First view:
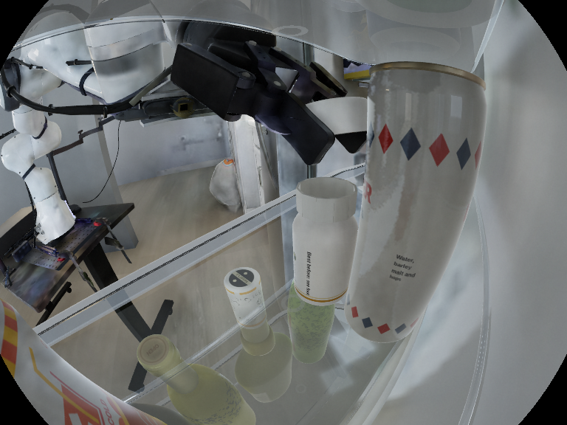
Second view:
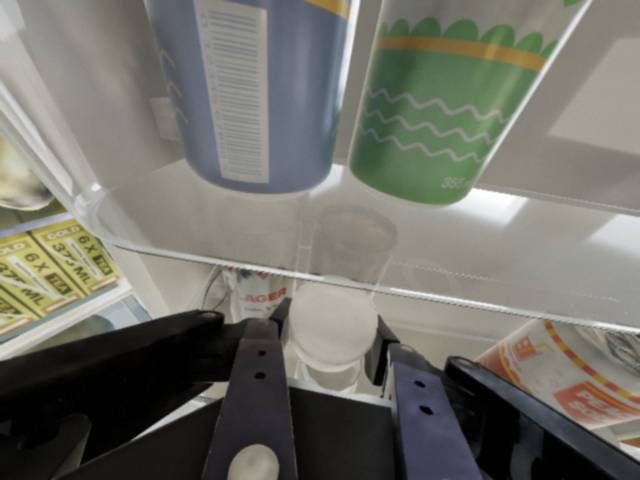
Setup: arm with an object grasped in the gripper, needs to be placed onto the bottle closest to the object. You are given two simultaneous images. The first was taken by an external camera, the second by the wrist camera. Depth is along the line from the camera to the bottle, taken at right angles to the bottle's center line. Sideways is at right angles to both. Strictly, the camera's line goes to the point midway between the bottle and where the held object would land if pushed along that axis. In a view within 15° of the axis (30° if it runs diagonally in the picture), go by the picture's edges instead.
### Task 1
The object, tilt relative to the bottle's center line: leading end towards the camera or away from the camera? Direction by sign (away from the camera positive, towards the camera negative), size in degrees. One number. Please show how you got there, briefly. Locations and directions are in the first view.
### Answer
If it were straight, the object would be seen about 83° from end-on
It's seen about 90° from end-on
Its tail end leans 90 - 83 = 7° away from the camera, so its leading end points towards the camera
So: -7
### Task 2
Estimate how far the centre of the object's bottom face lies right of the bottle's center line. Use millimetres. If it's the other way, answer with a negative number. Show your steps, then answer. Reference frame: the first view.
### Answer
Leading end at (337, 134), bottle at (326, 186)
Gap along the axis ≈ 31.2 mm
Pushed straight on, it lands at (335, 183)
Its miss has a component of 8.6 px right
Scale that way ≈ 1.59 px/mm
Offset = 8.6 / 1.59 = 5.4 mm
So: 5.4
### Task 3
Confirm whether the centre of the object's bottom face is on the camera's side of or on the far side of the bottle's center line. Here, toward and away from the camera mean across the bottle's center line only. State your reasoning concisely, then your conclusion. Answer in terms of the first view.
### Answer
The first view: leading end at (337, 134), bottle at (326, 186)
The second view: leading end at (329, 325), bottle at (333, 355)
Let g be the gap along the axis, d the offset away from the first view's camera, and s the offset to the right in the first view
s ≈ 5.5 mm
In the first view it looks 31.4 mm out along the axis: 0.93 g + 0.36 d - 0.01 s = 31.4
In the second view it looks 12.1 mm out along the axis: 0.43 g - 0.69 d + 0.58 s = 12.1
Solving: g = 31.3 mm, d = 6.6 mm
So: far side
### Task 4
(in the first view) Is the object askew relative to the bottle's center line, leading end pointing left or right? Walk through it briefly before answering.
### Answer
Leading end at (337, 134)
10 mm back along its center line: (334, 118)
If it were straight, that would be at (337, 117)
The difference has a component of 2.9 px left
At about 1.69 px/mm, that's 2.9 / 1.69 = 1.7 mm
Its tail end leans asin(1.7 / 10) = 10° that way, so its leading end points right
So: right
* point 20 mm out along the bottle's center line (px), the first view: (327, 154)
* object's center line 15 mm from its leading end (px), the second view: (332, 316)
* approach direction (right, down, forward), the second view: [-0.15, 0.78, 0.61]
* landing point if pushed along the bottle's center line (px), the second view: (320, 351)
